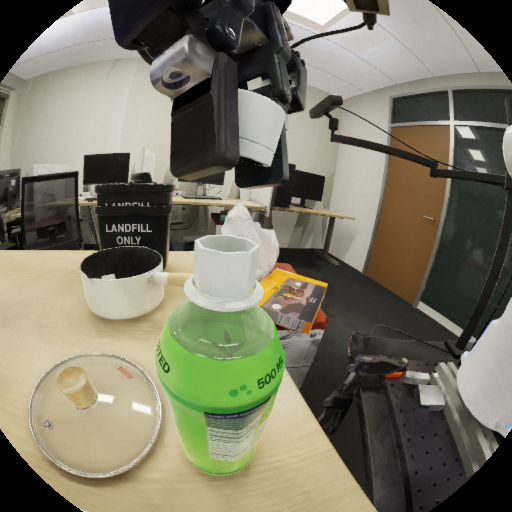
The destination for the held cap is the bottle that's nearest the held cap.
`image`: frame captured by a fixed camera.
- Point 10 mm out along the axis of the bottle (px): [229, 216]
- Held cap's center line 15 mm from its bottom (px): [241, 117]
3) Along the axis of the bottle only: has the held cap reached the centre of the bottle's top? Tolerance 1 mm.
No
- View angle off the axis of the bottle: 74°
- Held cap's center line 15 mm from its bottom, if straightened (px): [234, 116]
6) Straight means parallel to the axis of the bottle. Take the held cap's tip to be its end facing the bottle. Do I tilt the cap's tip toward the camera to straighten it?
Yes.
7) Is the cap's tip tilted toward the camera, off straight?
No.
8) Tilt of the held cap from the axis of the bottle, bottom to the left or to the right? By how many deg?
Left, 9°
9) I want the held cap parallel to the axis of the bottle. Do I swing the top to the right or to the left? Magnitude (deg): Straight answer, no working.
Left, 9°
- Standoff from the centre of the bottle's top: 31.7 mm
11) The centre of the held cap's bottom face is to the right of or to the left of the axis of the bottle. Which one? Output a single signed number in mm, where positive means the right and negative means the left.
-2.4
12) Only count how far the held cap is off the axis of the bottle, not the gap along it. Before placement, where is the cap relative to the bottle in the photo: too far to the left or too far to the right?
It's too far to the left.
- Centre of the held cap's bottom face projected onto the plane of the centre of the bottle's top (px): [220, 242]
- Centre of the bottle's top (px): [226, 242]
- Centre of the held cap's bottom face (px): [229, 156]
